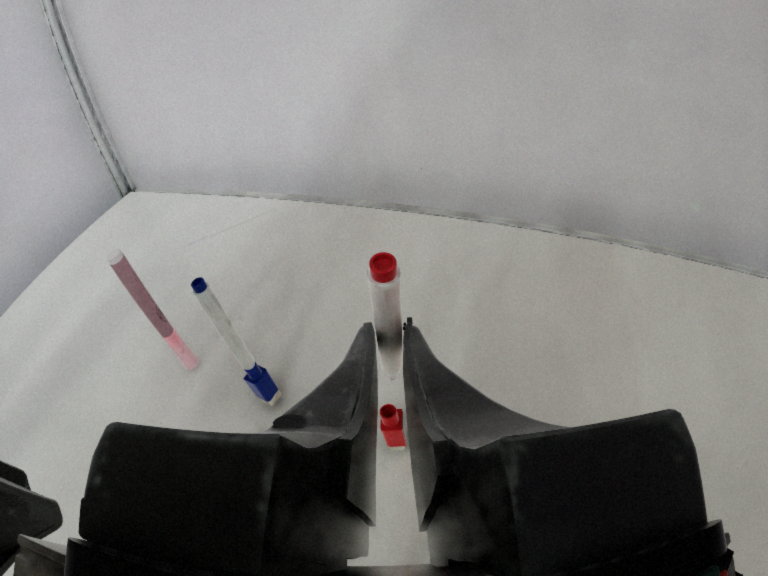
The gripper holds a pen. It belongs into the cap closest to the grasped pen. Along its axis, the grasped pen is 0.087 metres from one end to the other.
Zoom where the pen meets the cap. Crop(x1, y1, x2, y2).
crop(330, 310, 470, 450)
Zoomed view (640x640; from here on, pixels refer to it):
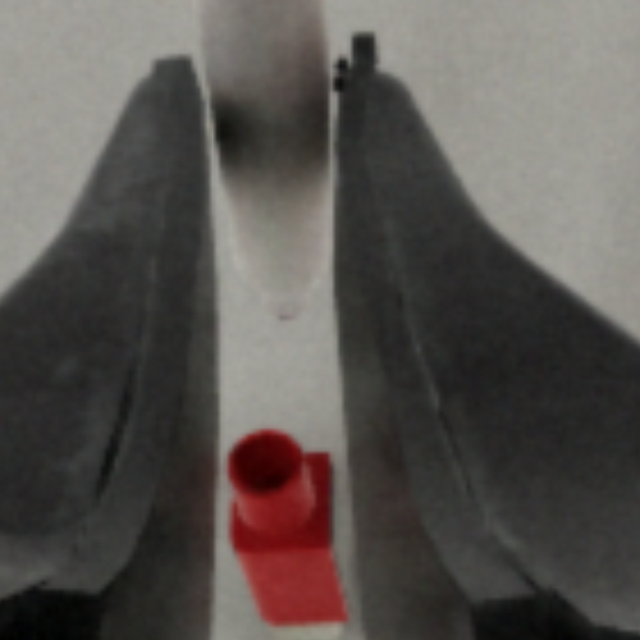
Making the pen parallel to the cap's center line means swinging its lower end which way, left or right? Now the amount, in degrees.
right, 3°
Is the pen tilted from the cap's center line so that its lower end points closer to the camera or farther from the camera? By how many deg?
farther, 13°
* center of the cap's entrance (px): (264, 462)
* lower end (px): (287, 309)
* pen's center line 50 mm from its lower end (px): (267, 74)
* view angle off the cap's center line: 29°
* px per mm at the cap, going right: 8.8
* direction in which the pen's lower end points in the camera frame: [0.05, 0.56, 0.83]
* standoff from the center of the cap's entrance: 30.0 mm
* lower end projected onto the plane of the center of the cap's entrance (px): (320, 448)
